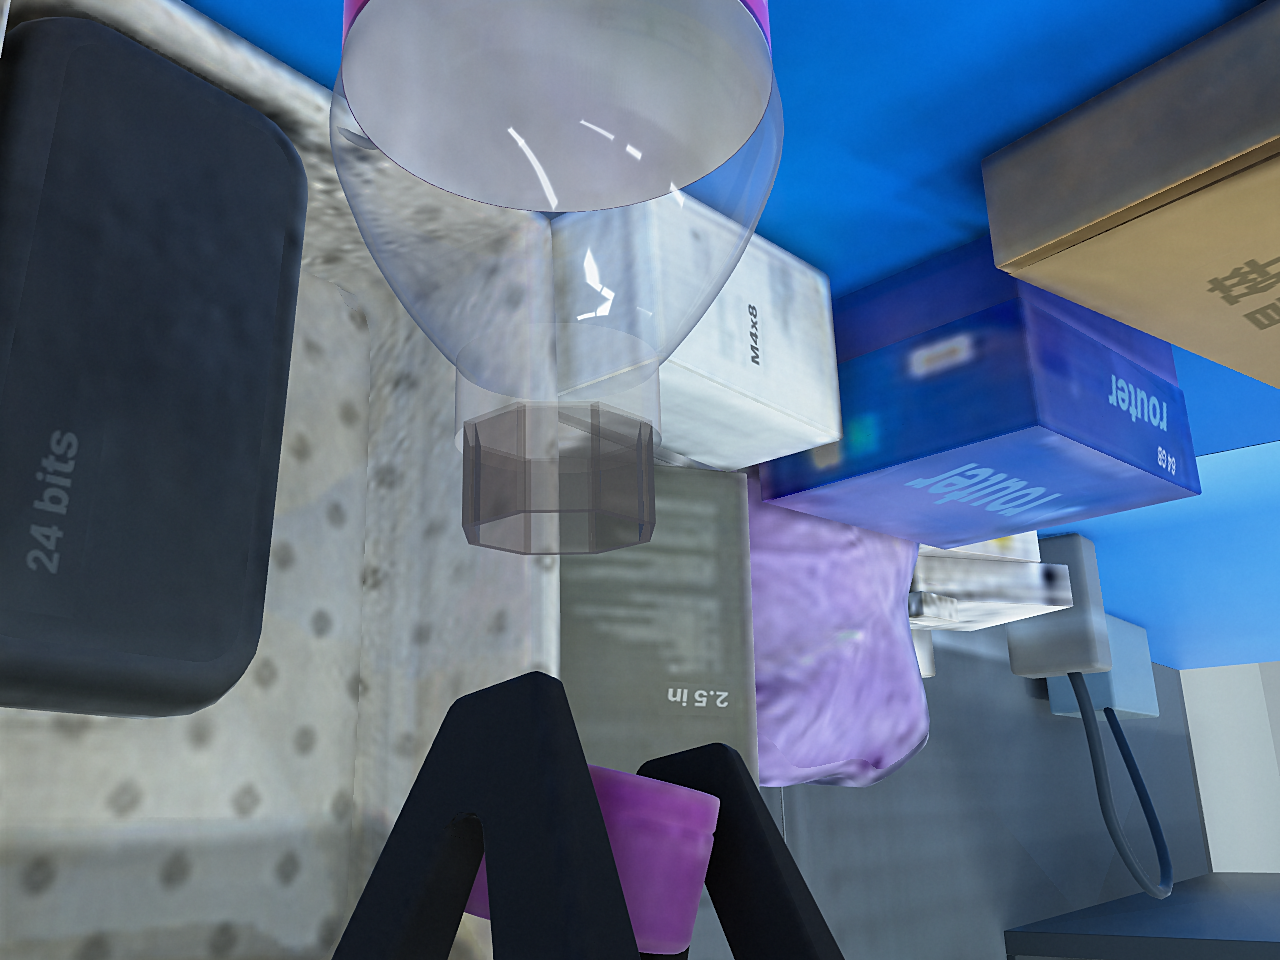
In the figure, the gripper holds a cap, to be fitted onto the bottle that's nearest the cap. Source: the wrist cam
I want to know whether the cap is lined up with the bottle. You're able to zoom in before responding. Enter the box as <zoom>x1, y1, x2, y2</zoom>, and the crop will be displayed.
<zoom>370, 390, 780, 800</zoom>
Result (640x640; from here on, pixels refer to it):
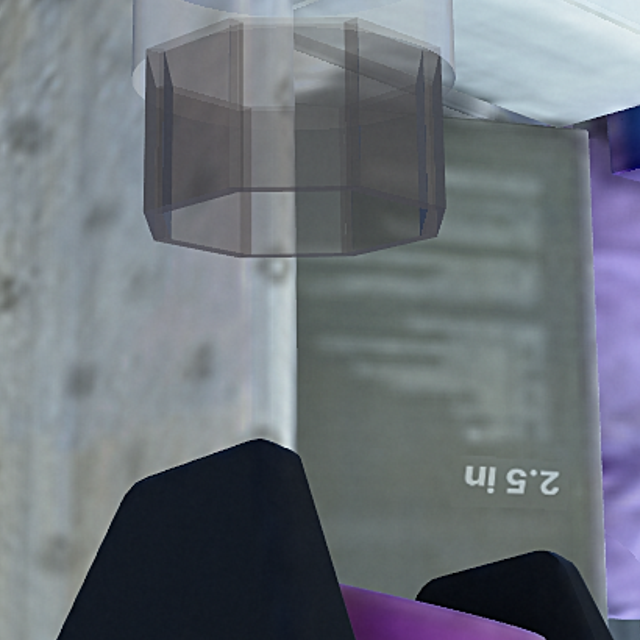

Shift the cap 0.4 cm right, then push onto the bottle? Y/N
No. That move goes the wrong way. Tilt the cap's tail end 13.4 deg right, pivoting on its leading end. Shift the cap 0.4 cm left. Then guide it straight on.

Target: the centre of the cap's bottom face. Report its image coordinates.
(347, 595)

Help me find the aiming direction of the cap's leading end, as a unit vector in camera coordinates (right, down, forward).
[0.20, -0.93, 0.31]

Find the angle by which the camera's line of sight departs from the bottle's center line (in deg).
76.1 deg

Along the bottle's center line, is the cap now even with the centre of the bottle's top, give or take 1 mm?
No

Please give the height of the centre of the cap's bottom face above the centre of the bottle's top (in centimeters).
2.8 cm

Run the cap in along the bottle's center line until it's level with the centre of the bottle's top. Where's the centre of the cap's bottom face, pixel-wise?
(341, 222)
